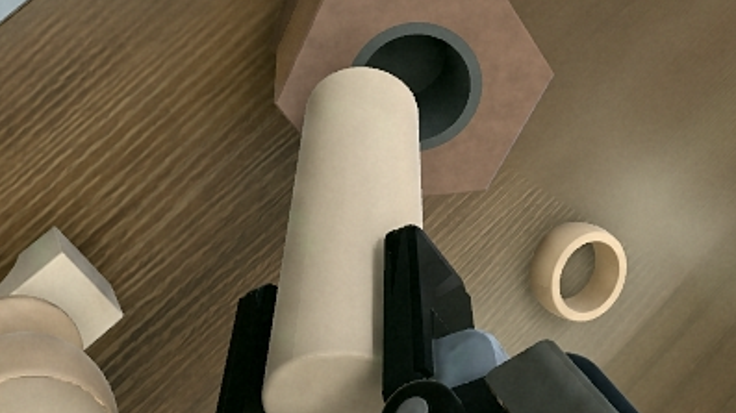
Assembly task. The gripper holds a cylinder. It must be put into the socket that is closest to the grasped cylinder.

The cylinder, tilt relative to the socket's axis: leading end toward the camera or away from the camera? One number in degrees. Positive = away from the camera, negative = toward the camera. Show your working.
Leading end at [361, 113]
50 mm back along its center line: [354, 246]
If it were straight, that would be at [381, 198]
The difference has a component of 42.0 px away from the camera
At about 4.22 px/mm, that's 42.0 / 4.22 = 10.0 mm
Its rear end leans asin(10.0 / 50) = 12° that way, so its leading end points toward the camera
Answer: -12
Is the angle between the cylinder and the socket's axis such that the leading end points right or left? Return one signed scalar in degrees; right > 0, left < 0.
10
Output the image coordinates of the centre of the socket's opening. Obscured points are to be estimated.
[414, 89]
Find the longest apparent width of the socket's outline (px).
114
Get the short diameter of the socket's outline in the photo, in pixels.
105
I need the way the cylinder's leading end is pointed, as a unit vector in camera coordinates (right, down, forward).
[0.06, -0.60, 0.79]
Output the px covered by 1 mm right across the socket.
3.6
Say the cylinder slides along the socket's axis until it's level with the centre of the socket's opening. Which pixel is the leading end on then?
[357, 94]
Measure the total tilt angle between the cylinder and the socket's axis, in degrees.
15
